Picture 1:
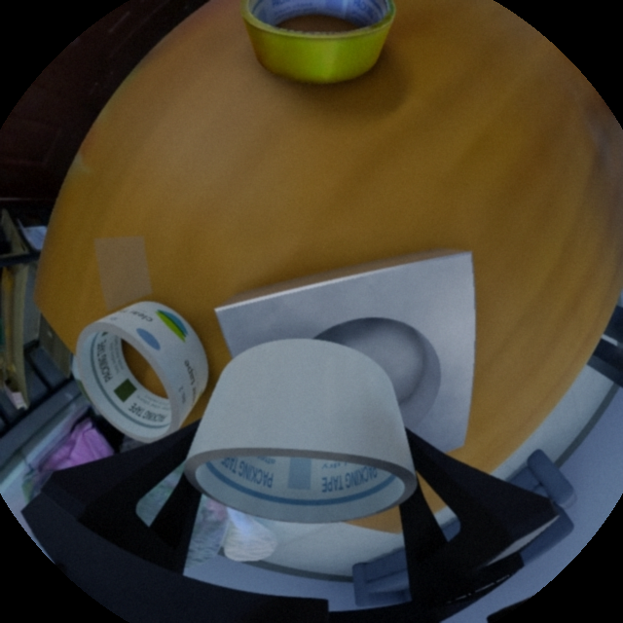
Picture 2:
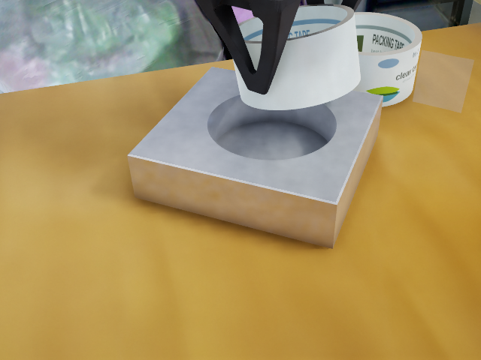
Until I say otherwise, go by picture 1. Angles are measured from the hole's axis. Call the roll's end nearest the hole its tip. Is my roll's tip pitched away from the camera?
No.
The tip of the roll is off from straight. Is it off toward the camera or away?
toward
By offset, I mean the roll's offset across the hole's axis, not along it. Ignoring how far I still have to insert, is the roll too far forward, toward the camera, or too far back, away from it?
It's too far forward.
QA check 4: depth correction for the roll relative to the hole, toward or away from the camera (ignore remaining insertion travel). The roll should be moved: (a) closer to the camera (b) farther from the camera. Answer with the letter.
b
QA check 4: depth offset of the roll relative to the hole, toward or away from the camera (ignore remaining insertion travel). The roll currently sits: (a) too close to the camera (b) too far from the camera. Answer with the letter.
a
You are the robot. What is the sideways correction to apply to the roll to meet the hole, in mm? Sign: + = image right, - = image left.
+31.4 mm
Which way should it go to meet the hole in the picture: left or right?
Right
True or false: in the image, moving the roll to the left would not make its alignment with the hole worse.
False
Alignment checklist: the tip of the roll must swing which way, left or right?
left
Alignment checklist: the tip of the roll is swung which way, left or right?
right
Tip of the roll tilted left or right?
Right
